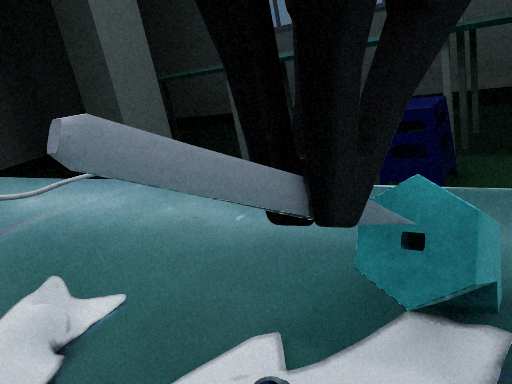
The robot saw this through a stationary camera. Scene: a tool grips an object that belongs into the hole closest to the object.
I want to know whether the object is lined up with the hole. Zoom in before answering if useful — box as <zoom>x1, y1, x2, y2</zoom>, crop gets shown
<zoom>360, 180, 460, 280</zoom>
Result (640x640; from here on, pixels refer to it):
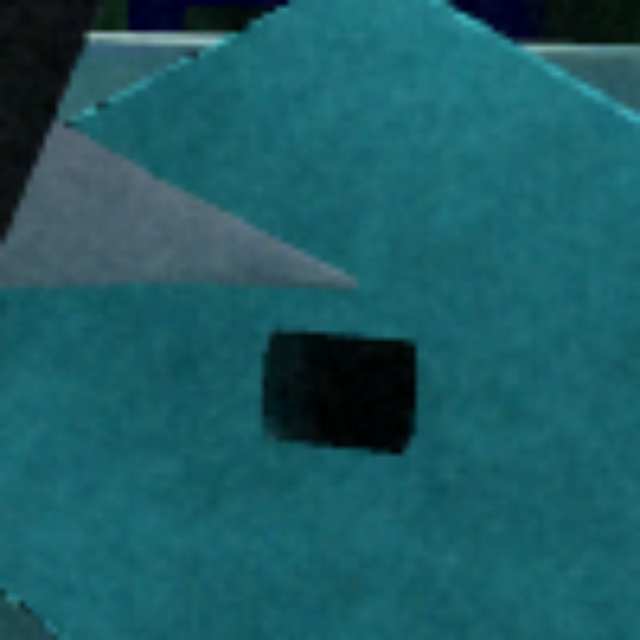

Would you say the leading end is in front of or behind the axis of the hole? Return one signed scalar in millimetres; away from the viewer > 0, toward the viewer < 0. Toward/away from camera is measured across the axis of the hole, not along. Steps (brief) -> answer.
Leading end at (294, 280), hole at (338, 391)
Gap along the axis ≈ 12.5 mm
Pushed straight in, it lands at (365, 299)
Its miss has a component of 7.5 px toward the viewer
Scale that way ≈ 19.37 px/mm
Offset = 7.5 / 19.37 = 0.4 mm
Final answer: -0.4

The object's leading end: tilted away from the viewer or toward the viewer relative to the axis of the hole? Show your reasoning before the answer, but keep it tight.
Leading end at (294, 280)
20 mm back along its center line: (137, 241)
If it were straight, that would be at (157, 242)
The difference has a component of 20.0 px away from the viewer
At about 22.38 px/mm, that's 20.0 / 22.38 = 0.9 mm
Its tail end leans asin(0.9 / 20) = 3° that way, so its leading end points toward the viewer
Final answer: toward

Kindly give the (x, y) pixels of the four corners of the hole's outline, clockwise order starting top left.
(266, 328), (419, 341), (412, 455), (258, 439)

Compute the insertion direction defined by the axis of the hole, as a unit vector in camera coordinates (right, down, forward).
[0.58, 0.14, 0.81]

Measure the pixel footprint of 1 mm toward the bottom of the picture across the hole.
18.9

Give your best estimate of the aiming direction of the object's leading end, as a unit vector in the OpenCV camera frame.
[0.61, 0.14, 0.78]
